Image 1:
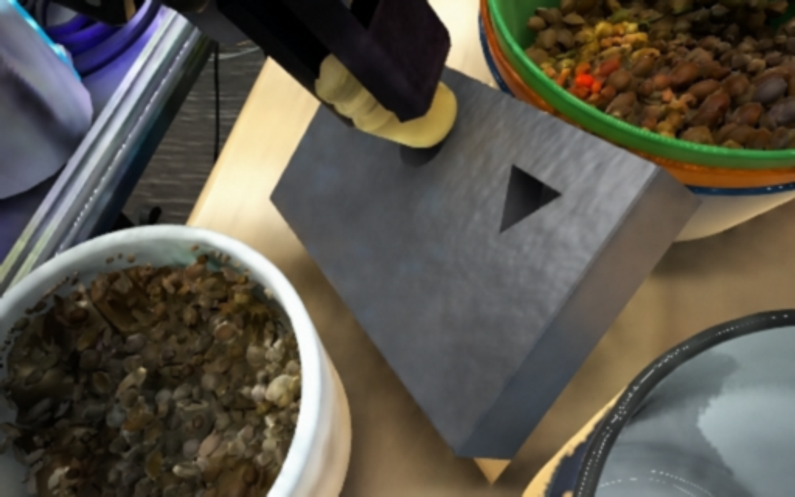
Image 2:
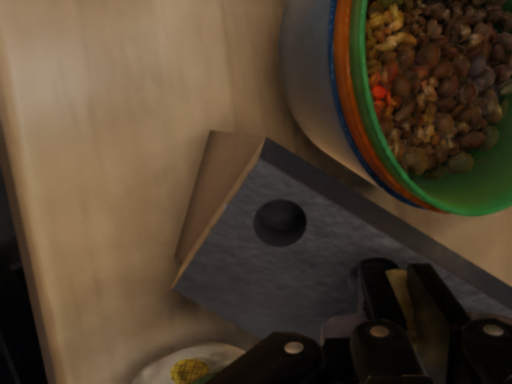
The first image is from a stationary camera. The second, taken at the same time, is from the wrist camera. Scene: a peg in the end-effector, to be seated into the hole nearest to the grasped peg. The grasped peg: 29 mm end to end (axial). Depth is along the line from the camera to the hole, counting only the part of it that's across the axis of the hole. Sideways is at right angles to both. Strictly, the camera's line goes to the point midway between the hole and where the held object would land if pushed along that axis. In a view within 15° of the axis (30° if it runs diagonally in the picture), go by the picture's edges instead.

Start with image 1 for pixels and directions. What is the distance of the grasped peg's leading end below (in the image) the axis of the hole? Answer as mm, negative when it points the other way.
-3.8

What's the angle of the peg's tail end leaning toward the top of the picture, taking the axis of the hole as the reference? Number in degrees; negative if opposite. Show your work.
Leading end at (436, 118)
20 mm back along its center line: (365, 89)
If it were straight, that would be at (366, 75)
The difference has a component of 13.3 px toward the bottom of the picture
At about 5.26 px/mm, that's 13.3 / 5.26 = 2.5 mm
Its tail end leans asin(2.5 / 20) = 7° that way, so its leading end points toward the top of the picture
Answer: -7

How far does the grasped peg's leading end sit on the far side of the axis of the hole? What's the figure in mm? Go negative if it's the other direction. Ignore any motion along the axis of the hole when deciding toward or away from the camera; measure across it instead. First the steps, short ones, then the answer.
Image 1: leading end at (436, 118), hole at (425, 132)
Image 2: leading end at (393, 282), hole at (374, 280)
Let g be the gap along the axis, d the offset away from image 1's camera, and s the offset downward in image 1
s ≈ -3.8 mm
In image 1 it looks -0.4 mm out along the axis: 0.8 g + 0.6 d + 0.01 s = -0.4
In image 2 it looks 1.1 mm out along the axis: 0.58 g - 0.51 d + 0.64 s = 1.1
Solving: g = 2.6 mm, d = -4.0 mm
Answer: -4.0

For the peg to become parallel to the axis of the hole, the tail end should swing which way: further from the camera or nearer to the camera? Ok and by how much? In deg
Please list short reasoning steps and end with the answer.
If it were straight, the peg would be seen about 53° from end-on
It's seen about 48° from end-on
Its tail end leans 53 - 48 = 5° nearer to the camera, so its leading end points further from the camera
Answer: 5° further
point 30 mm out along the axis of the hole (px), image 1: (318, 69)
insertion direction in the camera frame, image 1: [0.72, 0.28, 0.64]
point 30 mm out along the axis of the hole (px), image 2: (379, 346)
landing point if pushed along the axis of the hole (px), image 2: (392, 278)
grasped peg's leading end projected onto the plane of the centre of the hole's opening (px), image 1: (443, 123)
